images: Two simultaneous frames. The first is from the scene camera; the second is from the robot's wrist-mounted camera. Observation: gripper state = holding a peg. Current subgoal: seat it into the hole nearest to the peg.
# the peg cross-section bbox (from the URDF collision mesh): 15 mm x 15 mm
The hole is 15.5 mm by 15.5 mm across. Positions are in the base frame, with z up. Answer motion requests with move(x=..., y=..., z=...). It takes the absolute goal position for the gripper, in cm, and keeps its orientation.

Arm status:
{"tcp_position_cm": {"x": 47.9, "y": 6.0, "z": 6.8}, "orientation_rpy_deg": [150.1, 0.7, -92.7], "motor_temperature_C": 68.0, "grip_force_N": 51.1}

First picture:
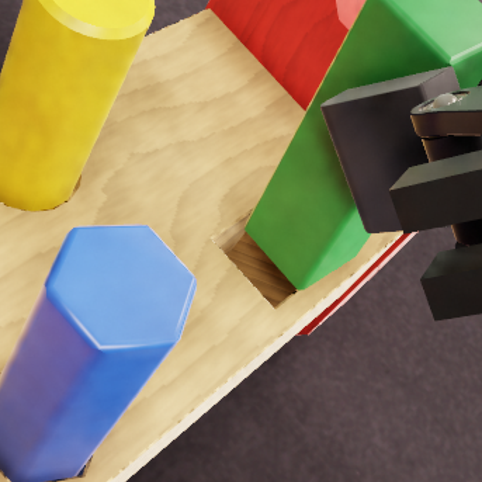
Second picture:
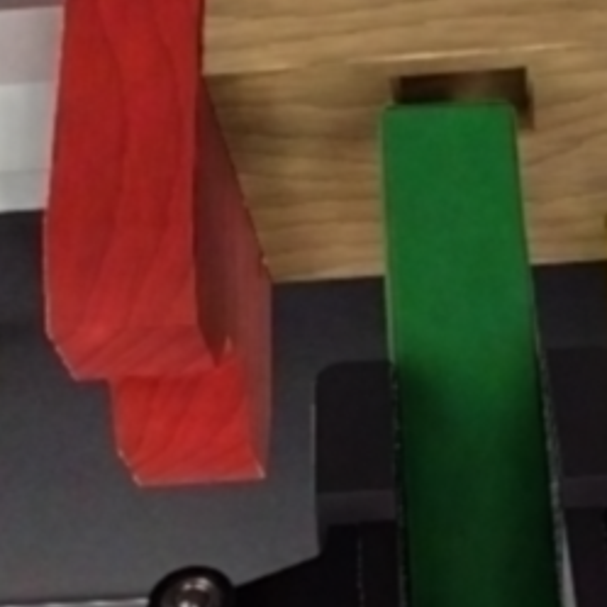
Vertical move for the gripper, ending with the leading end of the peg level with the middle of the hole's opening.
move(x=47.9, y=6.0, z=6.4)
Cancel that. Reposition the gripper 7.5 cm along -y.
move(x=47.9, y=-1.5, z=6.8)
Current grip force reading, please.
51.1 N
